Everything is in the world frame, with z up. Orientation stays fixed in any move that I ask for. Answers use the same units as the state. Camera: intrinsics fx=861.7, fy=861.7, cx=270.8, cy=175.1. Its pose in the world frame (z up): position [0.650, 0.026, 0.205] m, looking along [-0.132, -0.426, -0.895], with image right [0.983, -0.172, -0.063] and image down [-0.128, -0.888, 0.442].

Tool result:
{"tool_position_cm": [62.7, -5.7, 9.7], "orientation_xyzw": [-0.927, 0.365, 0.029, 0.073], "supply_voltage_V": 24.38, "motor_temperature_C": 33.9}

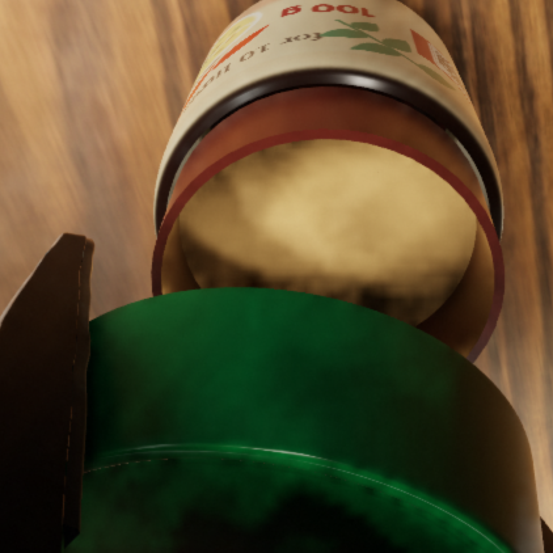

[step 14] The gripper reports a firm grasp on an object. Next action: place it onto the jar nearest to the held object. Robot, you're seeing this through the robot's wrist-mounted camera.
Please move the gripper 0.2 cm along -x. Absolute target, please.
[62.5, -5.7, 9.7]
